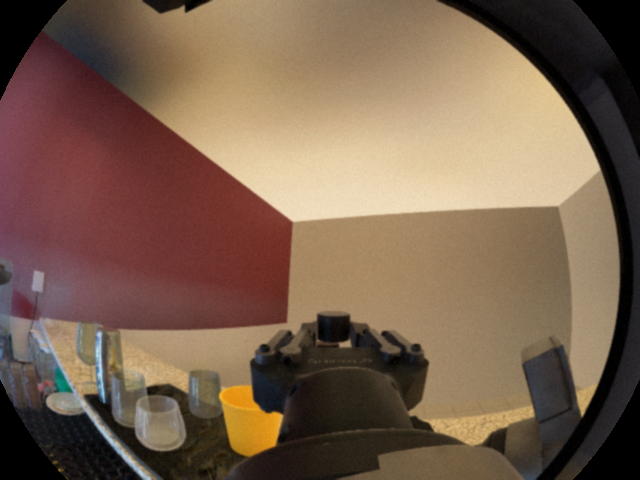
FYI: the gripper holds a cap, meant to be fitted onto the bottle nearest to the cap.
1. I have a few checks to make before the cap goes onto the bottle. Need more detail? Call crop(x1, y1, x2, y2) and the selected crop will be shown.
crop(270, 290, 370, 390)
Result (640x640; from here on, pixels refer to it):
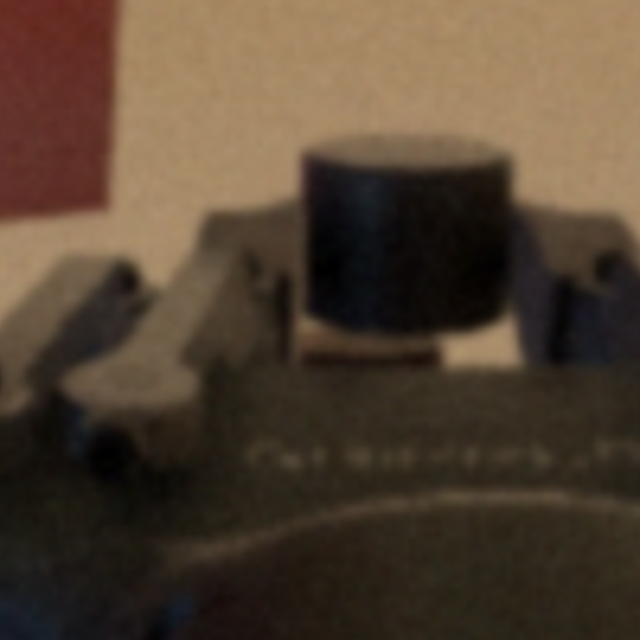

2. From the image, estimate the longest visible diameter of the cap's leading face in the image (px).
211 px

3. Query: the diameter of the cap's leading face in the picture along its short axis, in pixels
57 px

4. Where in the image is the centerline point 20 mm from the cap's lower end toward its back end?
[407, 176]

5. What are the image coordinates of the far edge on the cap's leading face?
[403, 280]

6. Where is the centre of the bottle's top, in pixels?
[351, 340]

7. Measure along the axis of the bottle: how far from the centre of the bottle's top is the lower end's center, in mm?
6.0 mm

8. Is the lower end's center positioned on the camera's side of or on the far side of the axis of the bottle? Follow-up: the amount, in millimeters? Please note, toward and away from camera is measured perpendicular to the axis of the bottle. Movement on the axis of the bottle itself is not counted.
Hard to tell from this view: probably between 23.0 mm to the camera's side and 2.0 mm to the far side. A closer look or another angle would help.

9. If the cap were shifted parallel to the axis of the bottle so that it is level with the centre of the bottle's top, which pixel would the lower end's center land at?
[402, 347]

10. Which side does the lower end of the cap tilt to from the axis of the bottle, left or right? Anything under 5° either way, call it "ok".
ok

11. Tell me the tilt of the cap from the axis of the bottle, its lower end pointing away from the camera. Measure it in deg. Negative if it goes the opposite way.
8

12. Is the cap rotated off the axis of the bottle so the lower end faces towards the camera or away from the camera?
away

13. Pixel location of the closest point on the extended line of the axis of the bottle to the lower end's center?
[353, 301]

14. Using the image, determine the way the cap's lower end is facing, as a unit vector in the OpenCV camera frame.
[-0.02, 0.99, -0.13]
